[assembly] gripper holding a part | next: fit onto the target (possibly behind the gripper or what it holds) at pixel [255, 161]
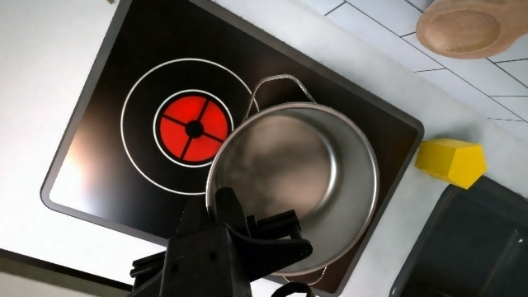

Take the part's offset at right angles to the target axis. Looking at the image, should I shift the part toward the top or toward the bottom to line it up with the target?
Shift it toward the top of the image.
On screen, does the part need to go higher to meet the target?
Yes
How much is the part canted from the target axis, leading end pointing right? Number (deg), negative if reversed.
1
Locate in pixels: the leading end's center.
(278, 173)
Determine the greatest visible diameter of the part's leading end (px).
115
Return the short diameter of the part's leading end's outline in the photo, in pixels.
108
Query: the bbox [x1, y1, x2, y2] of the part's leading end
[220, 116, 332, 227]
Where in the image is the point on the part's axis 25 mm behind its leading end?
(286, 182)
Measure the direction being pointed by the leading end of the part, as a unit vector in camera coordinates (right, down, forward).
[-0.19, -0.17, 0.97]
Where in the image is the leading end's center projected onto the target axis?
(255, 162)
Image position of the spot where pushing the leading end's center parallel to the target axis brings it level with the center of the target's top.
(277, 172)
